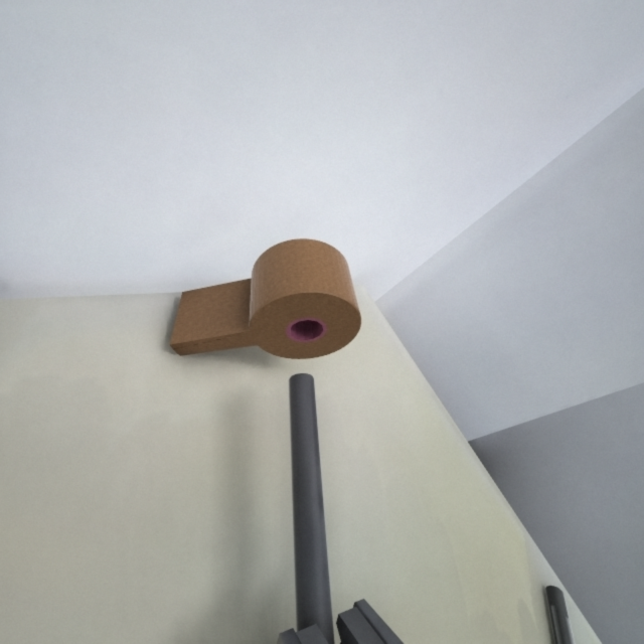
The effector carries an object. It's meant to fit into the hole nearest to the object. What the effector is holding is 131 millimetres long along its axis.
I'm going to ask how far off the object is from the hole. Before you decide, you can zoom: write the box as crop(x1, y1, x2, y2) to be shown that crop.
crop(170, 280, 390, 500)
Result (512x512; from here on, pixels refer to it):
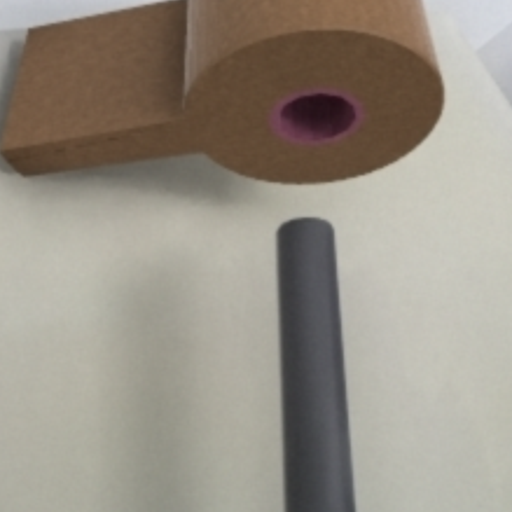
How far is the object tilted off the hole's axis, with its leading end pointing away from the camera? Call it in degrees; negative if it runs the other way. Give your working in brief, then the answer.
If it were straight, the object would be seen about 63° from end-on
It's seen about 70° from end-on
Its back end leans 70 - 63 = 7° away from the camera, so its leading end points toward the camera
Final answer: -7
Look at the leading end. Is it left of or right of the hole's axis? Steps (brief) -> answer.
Leading end at (304, 224), hole at (316, 118)
Gap along the axis ≈ 19.8 mm
Pushed straight in, it lands at (298, 137)
Its miss has a component of 20.6 px left
Scale that way ≈ 4.98 px/mm
Offset = 20.6 / 4.98 = 4.1 mm
Final answer: Left
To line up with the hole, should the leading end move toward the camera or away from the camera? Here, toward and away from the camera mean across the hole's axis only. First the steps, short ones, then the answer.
Leading end at (304, 224), hole at (316, 118)
Gap along the axis ≈ 19.8 mm
Pushed straight in, it lands at (298, 137)
Its miss has a component of 17.7 px away from the camera
Scale that way ≈ 2.88 px/mm
Offset = 17.7 / 2.88 = 6.1 mm
Final answer: Toward
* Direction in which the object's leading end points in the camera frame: [-0.09, -0.86, 0.50]
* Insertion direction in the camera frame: [-0.11, -0.79, 0.61]
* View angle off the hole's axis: 54 degrees
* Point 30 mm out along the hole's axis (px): (330, 258)
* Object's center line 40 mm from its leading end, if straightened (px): (322, 461)
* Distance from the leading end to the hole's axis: 7.4 mm
